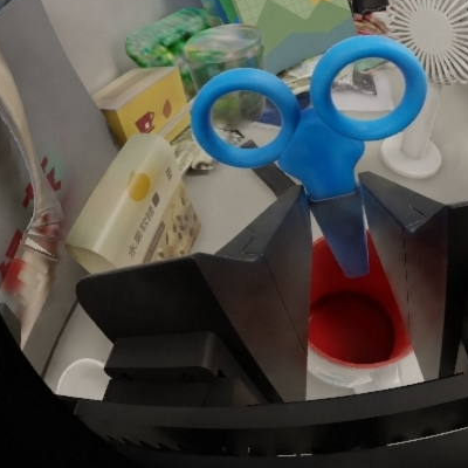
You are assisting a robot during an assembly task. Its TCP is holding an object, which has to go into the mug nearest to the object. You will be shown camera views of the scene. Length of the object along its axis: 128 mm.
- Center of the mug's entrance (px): (363, 292)
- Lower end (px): (357, 272)
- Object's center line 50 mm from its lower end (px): (343, 224)
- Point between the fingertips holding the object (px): (328, 193)
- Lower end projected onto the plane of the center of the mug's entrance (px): (357, 273)
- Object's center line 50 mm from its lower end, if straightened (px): (372, 218)
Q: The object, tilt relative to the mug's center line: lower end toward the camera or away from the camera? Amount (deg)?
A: Away, 7 degrees
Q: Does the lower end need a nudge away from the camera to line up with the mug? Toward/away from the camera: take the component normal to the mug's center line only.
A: No
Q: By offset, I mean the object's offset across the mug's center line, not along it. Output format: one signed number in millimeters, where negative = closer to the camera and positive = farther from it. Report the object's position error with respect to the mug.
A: 9.7
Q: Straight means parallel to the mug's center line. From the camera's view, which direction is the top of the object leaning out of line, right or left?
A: Left
